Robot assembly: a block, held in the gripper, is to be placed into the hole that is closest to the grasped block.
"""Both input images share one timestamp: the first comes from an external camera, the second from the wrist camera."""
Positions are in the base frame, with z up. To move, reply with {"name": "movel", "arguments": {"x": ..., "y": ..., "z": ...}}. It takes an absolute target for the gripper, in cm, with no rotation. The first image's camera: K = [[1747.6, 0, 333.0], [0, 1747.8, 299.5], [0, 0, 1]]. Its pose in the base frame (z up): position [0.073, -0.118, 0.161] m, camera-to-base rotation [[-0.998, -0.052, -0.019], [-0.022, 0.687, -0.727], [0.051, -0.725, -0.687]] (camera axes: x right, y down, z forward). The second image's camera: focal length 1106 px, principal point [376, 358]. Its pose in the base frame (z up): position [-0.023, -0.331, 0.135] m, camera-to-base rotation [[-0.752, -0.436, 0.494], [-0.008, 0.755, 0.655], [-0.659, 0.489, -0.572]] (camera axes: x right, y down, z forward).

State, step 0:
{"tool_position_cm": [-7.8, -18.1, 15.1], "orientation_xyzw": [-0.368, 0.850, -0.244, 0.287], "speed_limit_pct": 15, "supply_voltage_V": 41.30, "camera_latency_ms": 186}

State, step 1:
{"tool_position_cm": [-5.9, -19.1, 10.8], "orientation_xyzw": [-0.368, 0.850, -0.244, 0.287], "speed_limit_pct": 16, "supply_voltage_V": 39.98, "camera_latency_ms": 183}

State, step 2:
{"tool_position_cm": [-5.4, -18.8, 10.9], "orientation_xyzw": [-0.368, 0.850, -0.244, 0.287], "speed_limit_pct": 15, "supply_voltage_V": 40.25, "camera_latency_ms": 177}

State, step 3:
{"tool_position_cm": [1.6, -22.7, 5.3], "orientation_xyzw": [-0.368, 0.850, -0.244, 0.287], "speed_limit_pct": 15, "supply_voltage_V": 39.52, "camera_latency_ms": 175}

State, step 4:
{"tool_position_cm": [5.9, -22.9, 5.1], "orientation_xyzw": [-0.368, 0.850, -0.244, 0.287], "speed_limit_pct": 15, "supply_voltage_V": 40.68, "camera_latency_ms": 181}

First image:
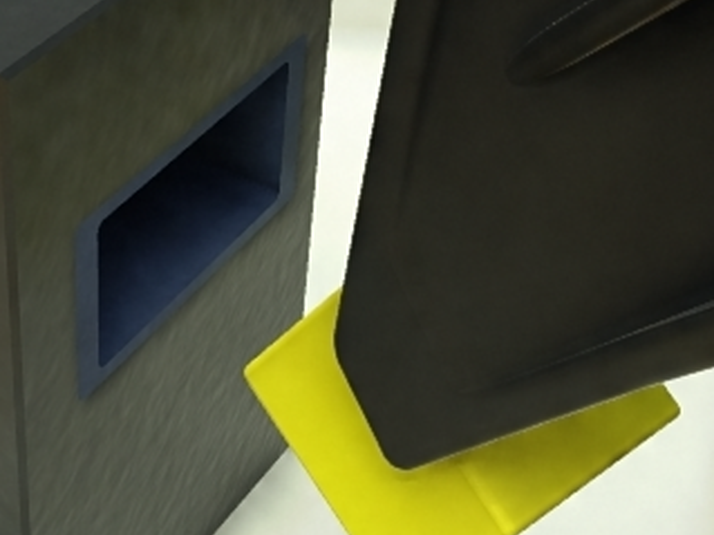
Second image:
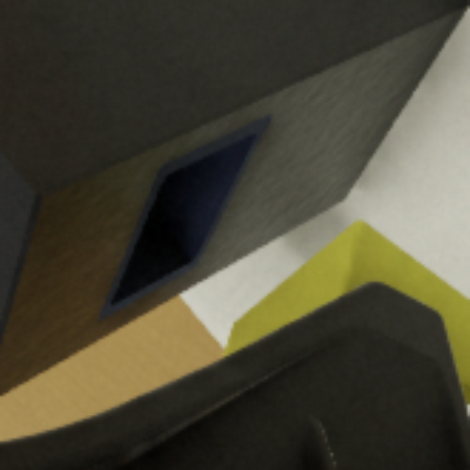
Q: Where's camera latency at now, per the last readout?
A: 181 ms
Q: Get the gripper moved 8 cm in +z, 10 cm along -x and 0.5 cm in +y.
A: {"name": "movel", "arguments": {"x": -4.1, "y": -22.4, "z": 13.1}}
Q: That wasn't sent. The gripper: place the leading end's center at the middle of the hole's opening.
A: {"name": "movel", "arguments": {"x": 7.7, "y": -23.6, "z": 5.2}}
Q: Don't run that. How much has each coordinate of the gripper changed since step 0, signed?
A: [13.7, -4.8, -10.0]
